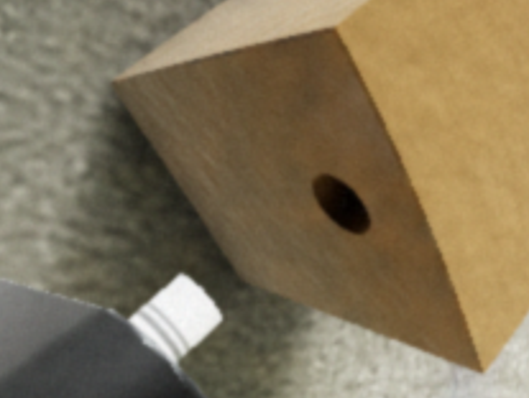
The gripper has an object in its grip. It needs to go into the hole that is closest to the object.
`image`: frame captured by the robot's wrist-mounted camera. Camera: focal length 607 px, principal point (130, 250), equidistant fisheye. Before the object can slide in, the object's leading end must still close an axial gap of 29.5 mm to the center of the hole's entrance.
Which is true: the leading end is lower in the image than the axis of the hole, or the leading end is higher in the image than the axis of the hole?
Higher
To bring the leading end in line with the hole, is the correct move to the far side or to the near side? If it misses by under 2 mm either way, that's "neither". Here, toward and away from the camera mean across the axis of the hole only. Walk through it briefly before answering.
Leading end at (200, 298), hole at (340, 204)
Gap along the axis ≈ 29.5 mm
Pushed straight in, it lands at (312, 194)
Its miss has a component of 13.3 px to the far side
Scale that way ≈ 2.52 px/mm
Offset = 13.3 / 2.52 = 5.3 mm
Answer: Near side
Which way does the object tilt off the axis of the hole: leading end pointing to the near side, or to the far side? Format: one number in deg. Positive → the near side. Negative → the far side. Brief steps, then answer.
If it were straight, the object would be seen about 77° from end-on
It's seen about 77° from end-on
Its tail end leans 77 - 77 = 0°
Answer: 0
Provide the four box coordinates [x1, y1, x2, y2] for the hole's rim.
[311, 173, 370, 234]
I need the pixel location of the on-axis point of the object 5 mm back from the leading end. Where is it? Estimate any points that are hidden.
(178, 317)
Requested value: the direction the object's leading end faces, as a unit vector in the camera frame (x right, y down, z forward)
[0.75, -0.63, 0.19]
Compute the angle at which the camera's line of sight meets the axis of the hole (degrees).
61
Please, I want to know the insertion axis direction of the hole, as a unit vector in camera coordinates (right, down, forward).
[0.75, -0.64, 0.19]
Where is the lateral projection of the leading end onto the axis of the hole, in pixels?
(225, 315)
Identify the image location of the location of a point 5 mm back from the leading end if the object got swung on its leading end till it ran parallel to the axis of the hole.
(179, 317)
